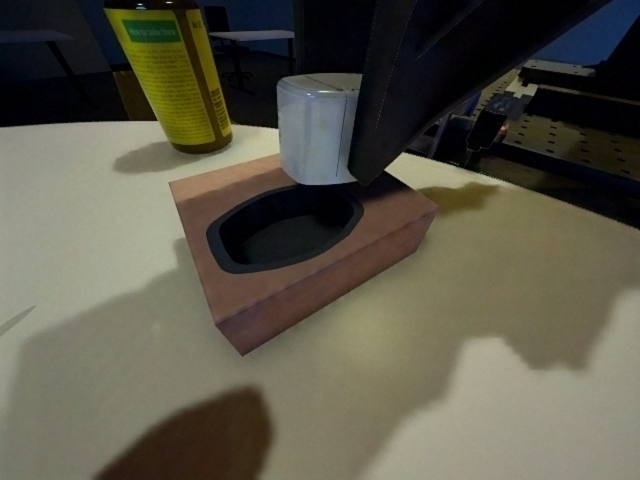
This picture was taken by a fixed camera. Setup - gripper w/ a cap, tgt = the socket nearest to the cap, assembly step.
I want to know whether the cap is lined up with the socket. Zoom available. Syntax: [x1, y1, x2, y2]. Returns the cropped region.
[240, 0, 580, 340]
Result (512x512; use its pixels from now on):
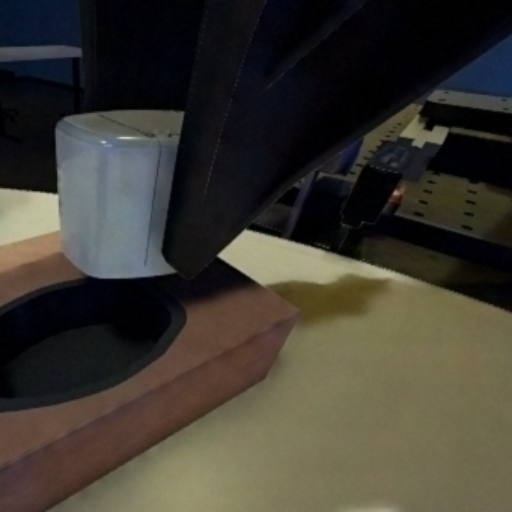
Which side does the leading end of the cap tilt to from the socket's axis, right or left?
left
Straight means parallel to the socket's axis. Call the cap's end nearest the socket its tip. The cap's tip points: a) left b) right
a
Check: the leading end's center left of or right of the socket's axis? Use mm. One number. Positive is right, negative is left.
18.3
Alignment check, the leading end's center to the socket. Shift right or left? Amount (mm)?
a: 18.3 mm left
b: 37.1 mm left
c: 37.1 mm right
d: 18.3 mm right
a
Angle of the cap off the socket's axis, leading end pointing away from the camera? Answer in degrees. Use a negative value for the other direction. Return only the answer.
-3
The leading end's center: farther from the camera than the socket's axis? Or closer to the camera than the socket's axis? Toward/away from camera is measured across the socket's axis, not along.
farther
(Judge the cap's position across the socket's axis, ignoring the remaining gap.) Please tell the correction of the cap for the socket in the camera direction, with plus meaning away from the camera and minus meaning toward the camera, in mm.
-20.8 mm
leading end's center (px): (147, 244)
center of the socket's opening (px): (75, 329)
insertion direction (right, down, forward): [-0.02, 0.67, 0.74]
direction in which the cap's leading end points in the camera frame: [-0.08, 0.71, 0.70]
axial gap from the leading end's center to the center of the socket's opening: 11.7 mm
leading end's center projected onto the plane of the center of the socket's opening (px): (143, 281)
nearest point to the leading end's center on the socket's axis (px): (71, 290)
